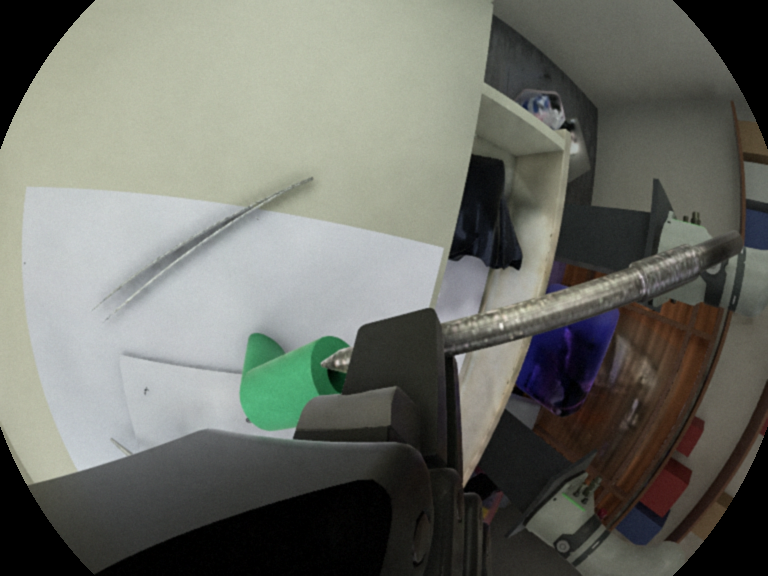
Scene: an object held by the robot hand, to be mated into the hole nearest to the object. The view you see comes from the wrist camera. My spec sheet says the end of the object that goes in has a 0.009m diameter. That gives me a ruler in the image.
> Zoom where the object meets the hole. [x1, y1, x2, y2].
[220, 280, 380, 440]
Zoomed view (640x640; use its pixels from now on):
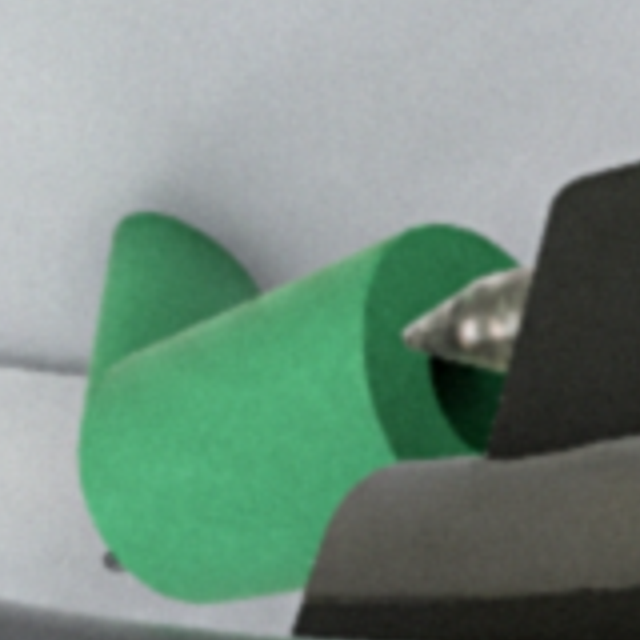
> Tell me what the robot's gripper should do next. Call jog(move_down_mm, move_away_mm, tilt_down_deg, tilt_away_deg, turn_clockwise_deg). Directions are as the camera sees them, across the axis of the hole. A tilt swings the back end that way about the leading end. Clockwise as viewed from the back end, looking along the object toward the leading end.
jog(5.5, 11.0, -9, -7, 0)
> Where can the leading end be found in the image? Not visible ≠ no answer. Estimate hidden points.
(407, 338)
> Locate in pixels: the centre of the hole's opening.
(486, 381)
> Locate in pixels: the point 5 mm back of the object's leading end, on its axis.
(460, 329)
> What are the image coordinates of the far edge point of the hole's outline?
(530, 362)
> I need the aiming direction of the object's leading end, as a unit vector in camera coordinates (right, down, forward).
[-0.92, 0.26, 0.31]
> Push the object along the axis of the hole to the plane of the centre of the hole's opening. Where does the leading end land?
(383, 347)
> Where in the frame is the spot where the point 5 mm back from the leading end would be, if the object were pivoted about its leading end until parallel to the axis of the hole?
(453, 321)
